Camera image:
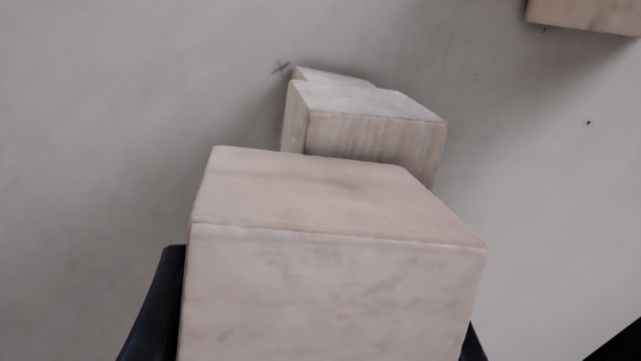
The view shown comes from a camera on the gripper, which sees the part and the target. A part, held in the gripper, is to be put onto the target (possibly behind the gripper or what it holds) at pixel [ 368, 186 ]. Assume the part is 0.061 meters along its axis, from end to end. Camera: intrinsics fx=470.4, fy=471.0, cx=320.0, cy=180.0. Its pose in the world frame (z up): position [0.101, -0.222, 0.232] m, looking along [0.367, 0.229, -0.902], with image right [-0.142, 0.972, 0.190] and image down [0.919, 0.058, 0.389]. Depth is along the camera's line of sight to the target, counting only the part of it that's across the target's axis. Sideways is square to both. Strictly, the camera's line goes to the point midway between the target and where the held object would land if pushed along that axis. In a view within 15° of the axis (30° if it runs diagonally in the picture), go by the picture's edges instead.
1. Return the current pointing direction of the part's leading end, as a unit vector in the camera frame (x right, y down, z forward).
[-0.14, -0.30, 0.94]
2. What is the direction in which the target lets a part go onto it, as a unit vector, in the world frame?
[0.00, 0.00, -1.00]
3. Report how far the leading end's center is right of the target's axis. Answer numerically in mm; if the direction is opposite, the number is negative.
-29.8
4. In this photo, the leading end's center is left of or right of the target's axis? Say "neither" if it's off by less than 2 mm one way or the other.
Left
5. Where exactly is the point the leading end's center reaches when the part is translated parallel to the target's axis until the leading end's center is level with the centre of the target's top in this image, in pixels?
[294, 232]
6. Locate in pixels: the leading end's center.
[296, 242]
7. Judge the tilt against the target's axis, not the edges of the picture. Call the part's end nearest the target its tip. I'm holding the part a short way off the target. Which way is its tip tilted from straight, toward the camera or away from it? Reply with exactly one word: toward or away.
away
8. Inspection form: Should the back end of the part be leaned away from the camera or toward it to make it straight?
The back end should be leaned 6.0° away from the camera.
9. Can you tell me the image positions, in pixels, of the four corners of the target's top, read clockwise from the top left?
[308, 109], [451, 122], [418, 251], [289, 247]
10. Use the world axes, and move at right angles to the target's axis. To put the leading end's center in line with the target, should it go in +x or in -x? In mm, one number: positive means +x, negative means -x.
-18.5
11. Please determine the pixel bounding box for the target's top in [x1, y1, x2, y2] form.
[289, 109, 451, 251]
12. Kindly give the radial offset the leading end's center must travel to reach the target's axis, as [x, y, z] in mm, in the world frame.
[-18.5, 23.6, 0.0]
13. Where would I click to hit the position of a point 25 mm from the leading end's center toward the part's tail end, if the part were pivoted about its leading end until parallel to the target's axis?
[309, 286]
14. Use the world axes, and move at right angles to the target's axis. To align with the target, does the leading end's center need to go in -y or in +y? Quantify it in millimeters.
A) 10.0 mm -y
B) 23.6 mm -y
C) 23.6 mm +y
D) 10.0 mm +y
C
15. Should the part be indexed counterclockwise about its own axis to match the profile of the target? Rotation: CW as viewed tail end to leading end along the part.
Yes
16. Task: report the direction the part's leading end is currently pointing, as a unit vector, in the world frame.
[0.09, 0.06, -0.99]
